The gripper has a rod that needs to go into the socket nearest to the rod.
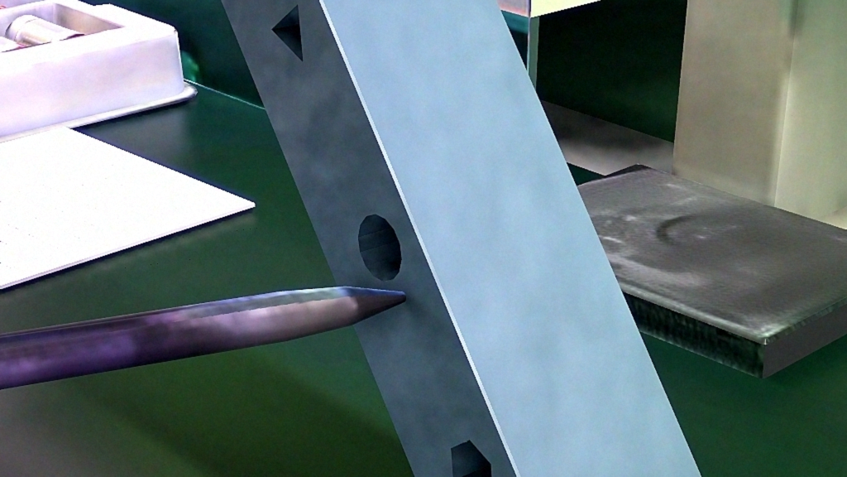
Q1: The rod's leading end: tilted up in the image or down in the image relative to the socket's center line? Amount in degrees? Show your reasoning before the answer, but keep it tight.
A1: Leading end at [403, 297]
50 mm back along its center line: [146, 338]
If it were straight, that would be at [161, 374]
The difference has a component of 39.2 px up in the image
At about 6.24 px/mm, that's 39.2 / 6.24 = 6.3 mm
Its back end leans asin(6.3 / 50) = 7° that way, so its leading end points down in the image
Final answer: down, 7°
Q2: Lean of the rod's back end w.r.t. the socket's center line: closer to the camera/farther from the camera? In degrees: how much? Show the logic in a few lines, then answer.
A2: If it were straight, the rod would be seen about 54° from end-on
It's seen about 57° from end-on
Its back end leans 57 - 54 = 3° farther from the camera, so its leading end points closer to the camera
Final answer: farther, 3°
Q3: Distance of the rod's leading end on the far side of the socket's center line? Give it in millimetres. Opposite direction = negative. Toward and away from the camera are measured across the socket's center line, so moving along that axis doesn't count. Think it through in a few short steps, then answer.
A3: Leading end at [403, 297], socket at [379, 248]
Gap along the axis ≈ 0.5 mm
Pushed straight in, it lands at [405, 296]
Its miss has a component of 10.3 px closer to the camera
Scale that way ≈ 3.27 px/mm
Offset = 10.3 / 3.27 = 3.1 mm
Final answer: -3.1
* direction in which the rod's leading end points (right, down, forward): [0.82, -0.11, 0.56]
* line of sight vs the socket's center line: 55°
